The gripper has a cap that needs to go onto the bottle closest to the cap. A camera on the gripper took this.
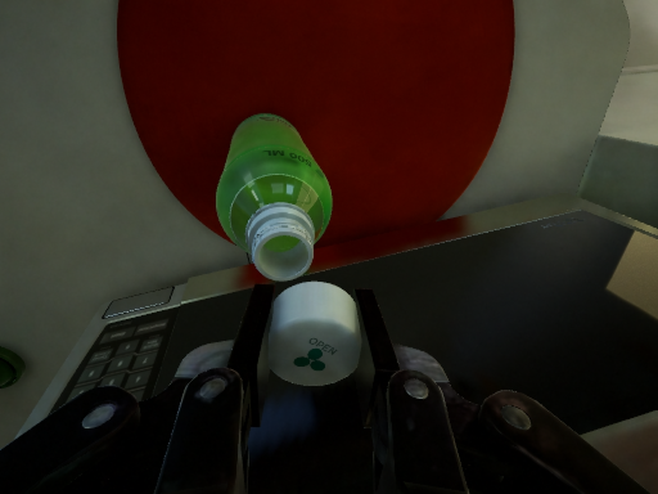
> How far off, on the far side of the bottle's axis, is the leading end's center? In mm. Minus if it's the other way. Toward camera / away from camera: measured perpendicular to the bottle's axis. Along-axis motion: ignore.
+5.3
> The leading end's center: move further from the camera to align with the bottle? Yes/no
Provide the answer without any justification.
No
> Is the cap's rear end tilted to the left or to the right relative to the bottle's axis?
Left
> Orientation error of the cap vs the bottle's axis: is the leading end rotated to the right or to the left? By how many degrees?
10 deg right
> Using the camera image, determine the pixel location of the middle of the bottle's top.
(284, 257)
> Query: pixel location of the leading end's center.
(314, 315)
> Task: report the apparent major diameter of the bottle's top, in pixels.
60
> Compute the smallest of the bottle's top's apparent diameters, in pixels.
50
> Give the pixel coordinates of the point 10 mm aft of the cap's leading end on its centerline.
(314, 337)
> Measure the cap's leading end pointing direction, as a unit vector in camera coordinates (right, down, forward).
[-0.03, -0.50, 0.87]
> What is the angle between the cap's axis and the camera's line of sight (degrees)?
42
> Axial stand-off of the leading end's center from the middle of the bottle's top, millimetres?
31.8 mm
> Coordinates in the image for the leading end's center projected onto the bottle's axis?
(291, 307)
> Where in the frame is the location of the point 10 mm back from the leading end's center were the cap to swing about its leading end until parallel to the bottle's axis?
(319, 336)
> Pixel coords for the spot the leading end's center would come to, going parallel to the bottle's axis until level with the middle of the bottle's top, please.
(302, 264)
